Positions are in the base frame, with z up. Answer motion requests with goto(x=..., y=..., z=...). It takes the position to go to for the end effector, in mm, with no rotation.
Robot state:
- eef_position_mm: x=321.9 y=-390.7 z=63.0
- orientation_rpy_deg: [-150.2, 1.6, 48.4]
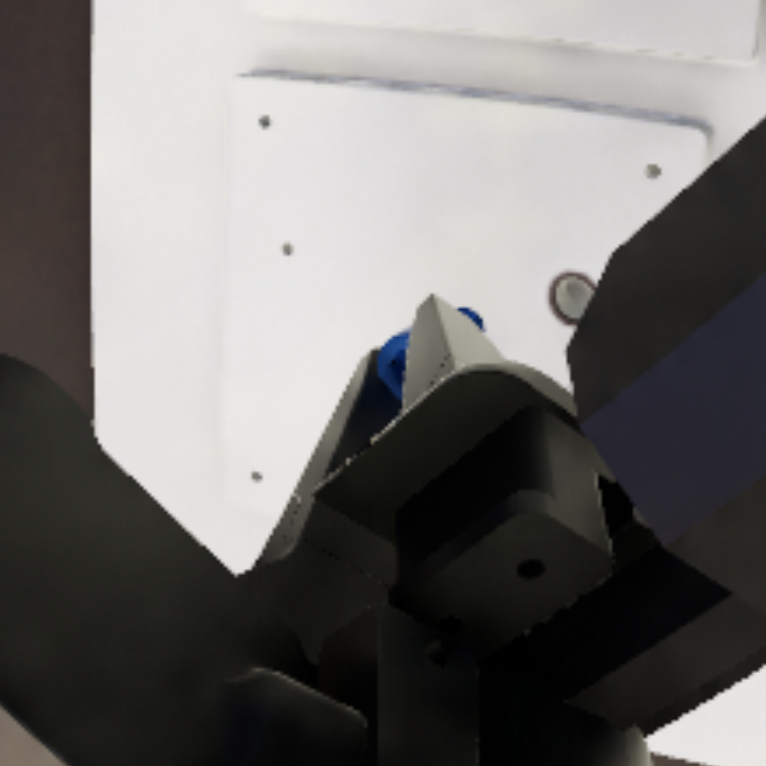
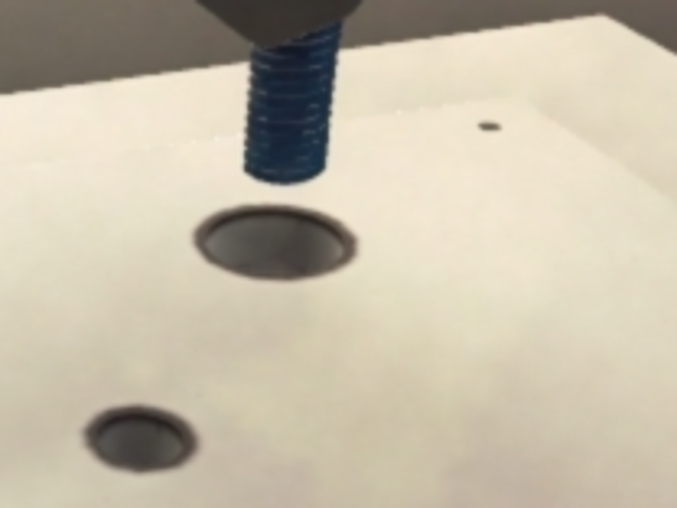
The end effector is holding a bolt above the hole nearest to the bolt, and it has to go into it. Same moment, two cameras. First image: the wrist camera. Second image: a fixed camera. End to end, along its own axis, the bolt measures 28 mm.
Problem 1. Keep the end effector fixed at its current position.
goto(x=321.9, y=-390.7, z=63.0)
